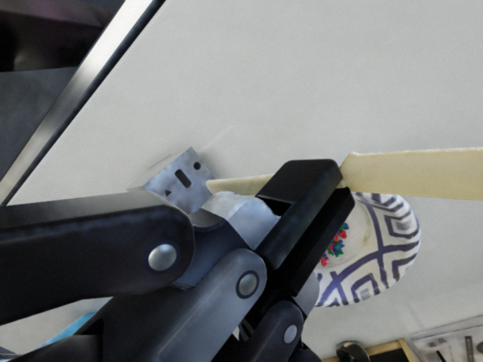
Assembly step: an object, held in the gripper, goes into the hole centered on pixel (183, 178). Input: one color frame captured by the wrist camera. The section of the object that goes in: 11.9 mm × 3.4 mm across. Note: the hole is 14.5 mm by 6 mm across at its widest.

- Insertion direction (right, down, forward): [-0.67, 0.08, 0.74]

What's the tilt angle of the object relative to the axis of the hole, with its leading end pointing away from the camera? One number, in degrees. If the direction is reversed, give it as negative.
1

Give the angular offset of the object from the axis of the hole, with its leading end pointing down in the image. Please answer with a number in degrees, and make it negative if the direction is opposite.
-1

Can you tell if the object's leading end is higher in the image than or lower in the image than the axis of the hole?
Lower

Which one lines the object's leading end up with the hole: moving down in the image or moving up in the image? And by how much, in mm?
Up, 9.0 mm
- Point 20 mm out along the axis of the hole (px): (197, 175)
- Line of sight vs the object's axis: 33°

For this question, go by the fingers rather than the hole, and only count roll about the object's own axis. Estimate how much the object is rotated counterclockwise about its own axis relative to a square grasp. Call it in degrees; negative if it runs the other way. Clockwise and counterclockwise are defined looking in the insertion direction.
-1

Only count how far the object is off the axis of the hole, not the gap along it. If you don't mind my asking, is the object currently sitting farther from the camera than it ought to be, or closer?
farther
